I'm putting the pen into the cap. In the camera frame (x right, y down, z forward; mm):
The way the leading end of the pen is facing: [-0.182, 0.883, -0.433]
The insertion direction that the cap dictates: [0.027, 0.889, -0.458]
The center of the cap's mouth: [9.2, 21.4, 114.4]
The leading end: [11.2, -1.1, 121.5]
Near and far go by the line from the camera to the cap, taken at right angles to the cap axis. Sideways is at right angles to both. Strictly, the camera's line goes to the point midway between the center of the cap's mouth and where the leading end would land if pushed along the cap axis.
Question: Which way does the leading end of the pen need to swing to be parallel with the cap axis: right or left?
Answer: right
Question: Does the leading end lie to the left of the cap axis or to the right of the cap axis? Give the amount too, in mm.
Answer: right, 3 mm
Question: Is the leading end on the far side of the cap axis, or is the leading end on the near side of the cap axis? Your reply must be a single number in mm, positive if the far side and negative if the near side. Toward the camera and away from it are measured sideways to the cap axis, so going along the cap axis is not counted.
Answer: -4
